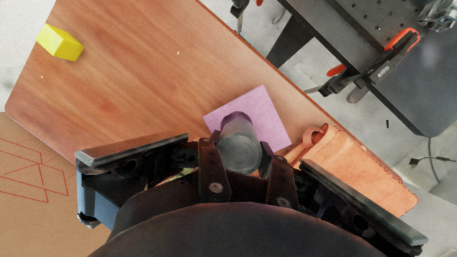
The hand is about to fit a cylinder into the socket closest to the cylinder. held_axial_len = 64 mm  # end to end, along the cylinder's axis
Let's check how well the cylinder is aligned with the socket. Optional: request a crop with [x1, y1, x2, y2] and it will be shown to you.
[190, 80, 290, 180]
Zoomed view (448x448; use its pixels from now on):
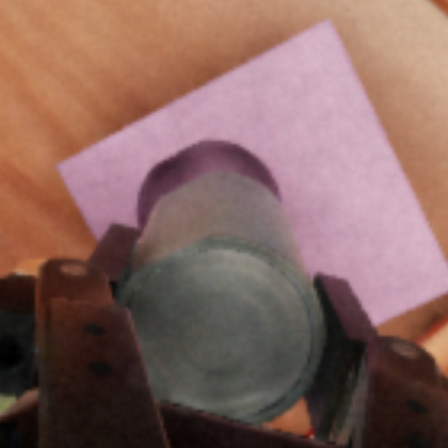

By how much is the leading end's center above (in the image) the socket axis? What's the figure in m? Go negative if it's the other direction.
-0.0075

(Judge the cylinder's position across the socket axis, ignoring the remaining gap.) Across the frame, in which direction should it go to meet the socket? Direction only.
left

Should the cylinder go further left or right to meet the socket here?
left

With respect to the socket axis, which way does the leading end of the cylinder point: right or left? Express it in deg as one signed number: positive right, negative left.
+1

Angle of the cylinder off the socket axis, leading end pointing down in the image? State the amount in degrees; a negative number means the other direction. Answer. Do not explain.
-6

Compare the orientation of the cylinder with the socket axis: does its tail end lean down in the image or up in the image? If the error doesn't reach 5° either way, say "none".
down
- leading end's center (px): [218, 242]
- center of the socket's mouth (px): [209, 212]
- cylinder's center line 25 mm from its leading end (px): [217, 272]
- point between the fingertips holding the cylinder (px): [218, 286]
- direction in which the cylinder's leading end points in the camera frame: [0.07, -0.27, 0.96]
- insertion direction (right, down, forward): [0.05, -0.17, 0.98]

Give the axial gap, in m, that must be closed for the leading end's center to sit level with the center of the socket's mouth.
Unclear from nearly end-on: roughly 0.0000 to 0.0100 m. A look from the side would settle it.
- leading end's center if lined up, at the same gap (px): [209, 216]
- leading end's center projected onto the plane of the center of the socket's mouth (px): [217, 237]
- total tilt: 6°
